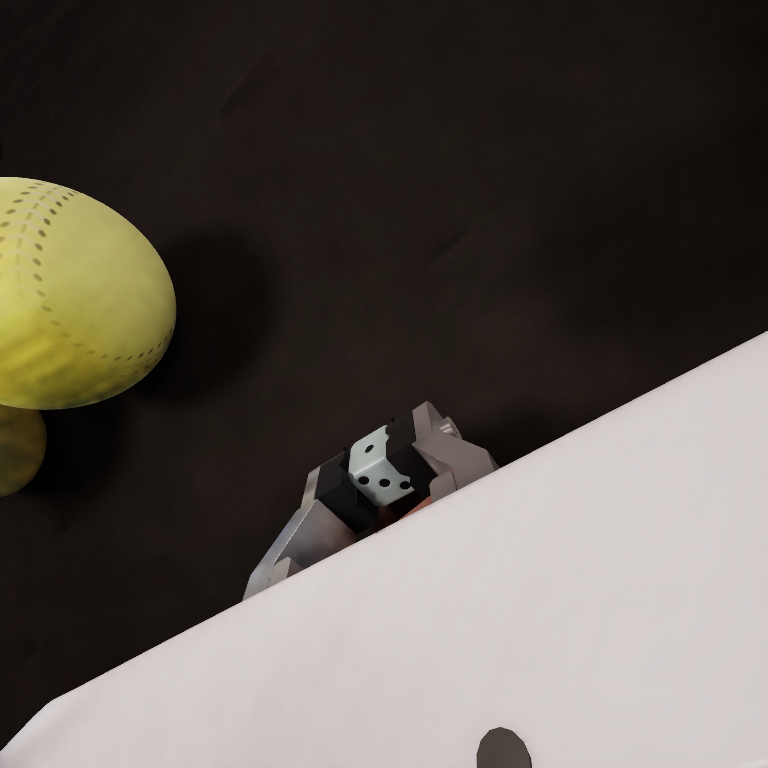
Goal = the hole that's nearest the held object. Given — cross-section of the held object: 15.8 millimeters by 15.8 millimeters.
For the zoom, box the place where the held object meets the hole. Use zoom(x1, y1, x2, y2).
zoom(340, 420, 480, 560)
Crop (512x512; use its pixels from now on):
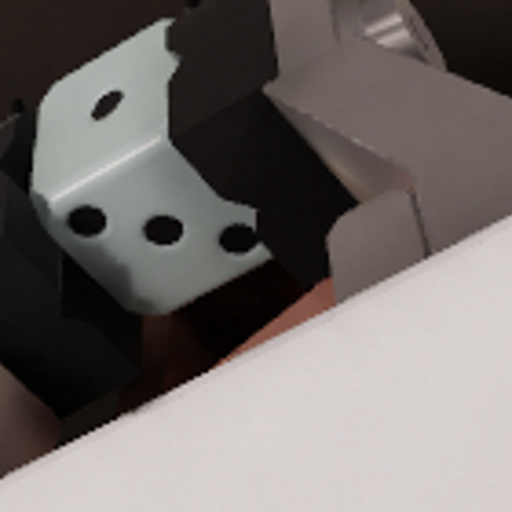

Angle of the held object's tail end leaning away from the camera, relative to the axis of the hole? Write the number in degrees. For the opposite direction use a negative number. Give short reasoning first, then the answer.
If it were straight, the held object would be seen about 72° from end-on
It's seen about 55° from end-on
Its tail end leans 72 - 55 = 17° toward the camera, so its leading end points away from the camera
=> -17

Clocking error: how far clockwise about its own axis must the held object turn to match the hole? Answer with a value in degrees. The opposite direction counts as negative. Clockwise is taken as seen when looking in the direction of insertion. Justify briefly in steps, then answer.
Across its leading end, its midline runs from (142, 264) to (296, 181)
Matched to the hole, that would run from (142, 274) to (294, 172)
So it's rolled about 9° clockwise
=> -9

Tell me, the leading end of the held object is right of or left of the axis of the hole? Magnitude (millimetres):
Right, 2.6 mm

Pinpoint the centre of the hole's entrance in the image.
(241, 294)

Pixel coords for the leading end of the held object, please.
(217, 223)

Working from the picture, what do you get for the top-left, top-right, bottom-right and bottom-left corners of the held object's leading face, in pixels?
(142, 201), (288, 120), (305, 249), (141, 335)

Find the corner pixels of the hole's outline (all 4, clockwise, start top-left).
(171, 304), (311, 194), (322, 281), (162, 406)

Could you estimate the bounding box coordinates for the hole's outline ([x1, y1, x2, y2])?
[162, 194, 322, 406]

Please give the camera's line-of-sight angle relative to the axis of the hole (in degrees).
70°

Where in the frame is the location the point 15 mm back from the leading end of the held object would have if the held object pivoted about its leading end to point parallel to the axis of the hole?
(99, 94)

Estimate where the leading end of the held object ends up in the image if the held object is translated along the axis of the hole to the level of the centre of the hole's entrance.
(262, 272)

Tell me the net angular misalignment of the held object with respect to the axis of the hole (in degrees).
17°
